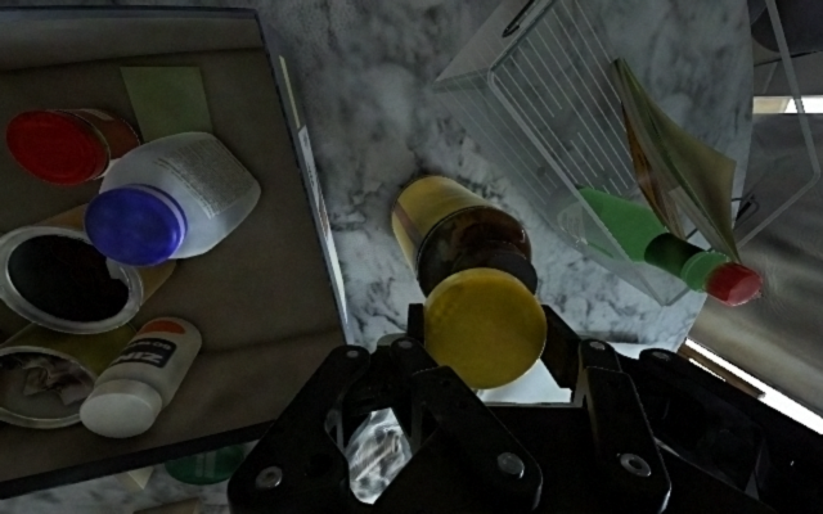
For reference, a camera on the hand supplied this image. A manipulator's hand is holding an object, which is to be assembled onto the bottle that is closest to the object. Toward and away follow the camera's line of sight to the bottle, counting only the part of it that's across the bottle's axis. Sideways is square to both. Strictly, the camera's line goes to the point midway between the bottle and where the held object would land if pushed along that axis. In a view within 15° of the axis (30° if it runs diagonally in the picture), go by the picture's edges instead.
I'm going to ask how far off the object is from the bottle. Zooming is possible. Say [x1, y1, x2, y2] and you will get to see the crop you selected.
[340, 190, 630, 480]
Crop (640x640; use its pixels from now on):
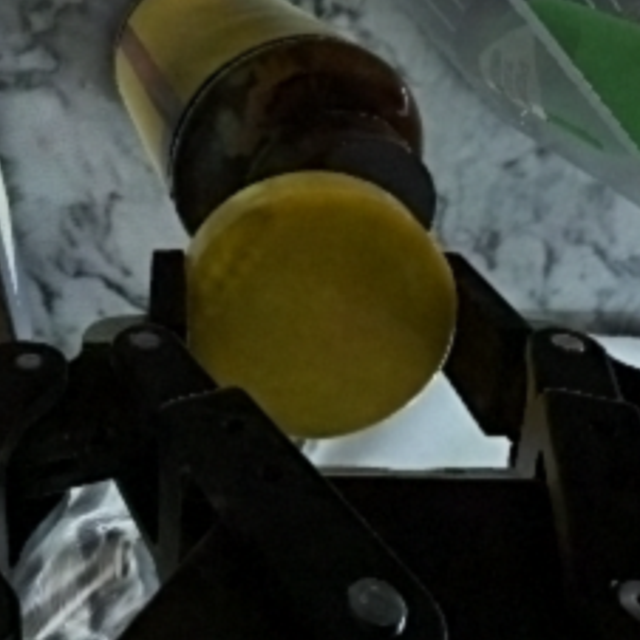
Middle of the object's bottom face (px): [305, 291]
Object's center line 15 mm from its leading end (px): [318, 327]
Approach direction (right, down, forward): [-0.21, -0.41, 0.89]
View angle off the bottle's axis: 41 degrees
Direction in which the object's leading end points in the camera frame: [0.03, -0.28, 0.96]
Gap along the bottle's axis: 31 mm
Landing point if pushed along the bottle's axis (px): [259, 222]

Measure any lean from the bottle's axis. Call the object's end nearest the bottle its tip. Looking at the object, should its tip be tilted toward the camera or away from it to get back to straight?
toward

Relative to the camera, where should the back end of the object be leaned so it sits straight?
Away from the camera

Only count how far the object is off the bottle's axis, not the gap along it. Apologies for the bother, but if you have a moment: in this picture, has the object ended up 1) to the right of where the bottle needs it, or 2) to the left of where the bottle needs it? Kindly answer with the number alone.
2

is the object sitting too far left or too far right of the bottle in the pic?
too far left

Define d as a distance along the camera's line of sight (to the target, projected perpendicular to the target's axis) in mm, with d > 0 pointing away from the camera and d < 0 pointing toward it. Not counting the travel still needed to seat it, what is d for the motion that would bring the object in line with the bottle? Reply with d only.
19

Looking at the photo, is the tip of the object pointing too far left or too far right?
It's pointing too far right.
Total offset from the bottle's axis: 27 mm
